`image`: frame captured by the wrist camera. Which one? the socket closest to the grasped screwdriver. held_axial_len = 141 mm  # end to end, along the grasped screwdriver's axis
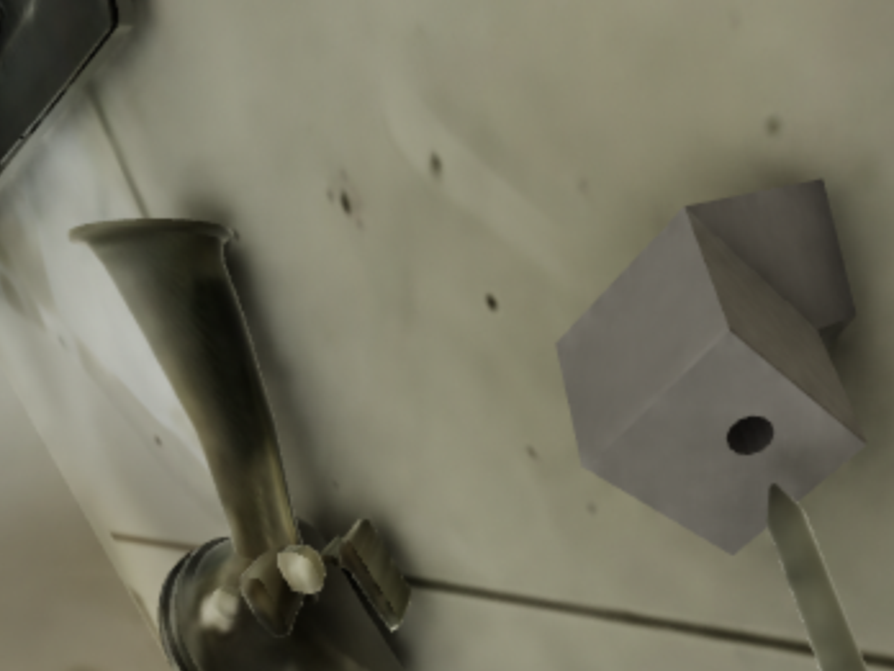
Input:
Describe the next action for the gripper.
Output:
Shift the grasped screwdriver 1 mm left and 3 mm closer to the camera. Then push it straight in.
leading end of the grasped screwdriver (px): [773, 486]
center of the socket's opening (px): [750, 435]
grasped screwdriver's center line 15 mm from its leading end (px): [806, 572]
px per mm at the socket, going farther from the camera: 6.0
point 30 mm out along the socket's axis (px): [811, 609]
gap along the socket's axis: 7 mm
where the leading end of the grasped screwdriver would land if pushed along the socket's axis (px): [761, 452]
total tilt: 1°
